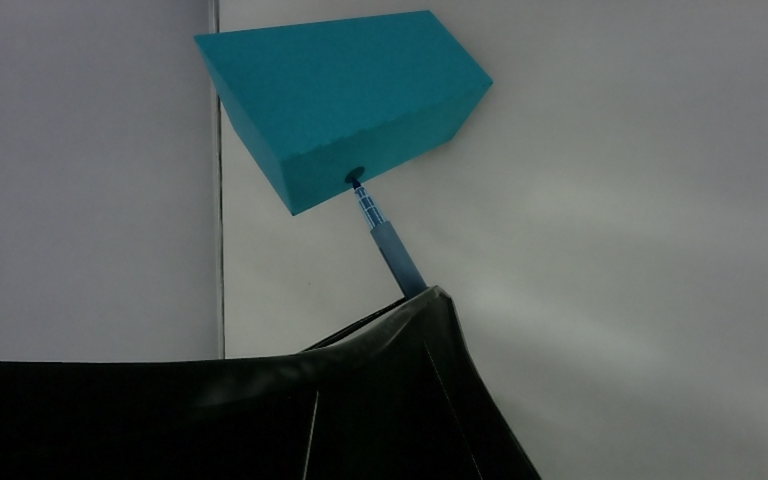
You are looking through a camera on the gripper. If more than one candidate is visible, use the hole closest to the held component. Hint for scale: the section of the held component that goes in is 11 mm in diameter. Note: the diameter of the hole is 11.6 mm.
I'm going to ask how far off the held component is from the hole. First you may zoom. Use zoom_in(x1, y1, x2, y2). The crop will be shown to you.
zoom_in(290, 150, 400, 260)
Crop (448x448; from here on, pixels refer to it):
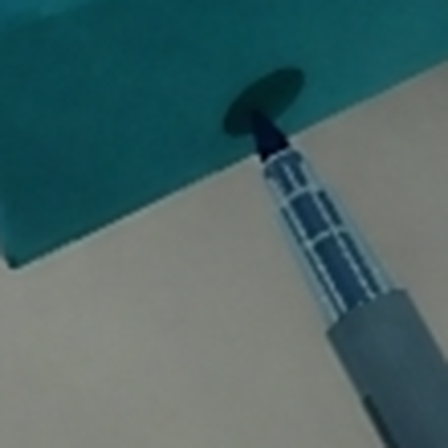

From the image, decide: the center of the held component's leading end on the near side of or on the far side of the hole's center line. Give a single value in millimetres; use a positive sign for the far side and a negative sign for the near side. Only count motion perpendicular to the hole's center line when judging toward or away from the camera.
0.7

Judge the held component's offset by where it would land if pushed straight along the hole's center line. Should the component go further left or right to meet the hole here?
right

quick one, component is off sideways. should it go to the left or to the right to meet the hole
to the right
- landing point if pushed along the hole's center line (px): (253, 114)
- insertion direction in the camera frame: [-0.58, -0.80, 0.12]
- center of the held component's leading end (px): (255, 116)
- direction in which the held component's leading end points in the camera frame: [-0.49, -0.87, 0.11]
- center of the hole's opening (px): (264, 103)
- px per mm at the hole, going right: 8.5
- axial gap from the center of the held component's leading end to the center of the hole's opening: 0.4 mm
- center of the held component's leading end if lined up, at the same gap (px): (265, 105)

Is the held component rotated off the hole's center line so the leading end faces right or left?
right

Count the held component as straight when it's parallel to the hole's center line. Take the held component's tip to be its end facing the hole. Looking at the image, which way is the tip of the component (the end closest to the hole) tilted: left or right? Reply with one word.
right
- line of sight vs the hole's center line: 65.7 degrees
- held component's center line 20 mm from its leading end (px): (336, 261)
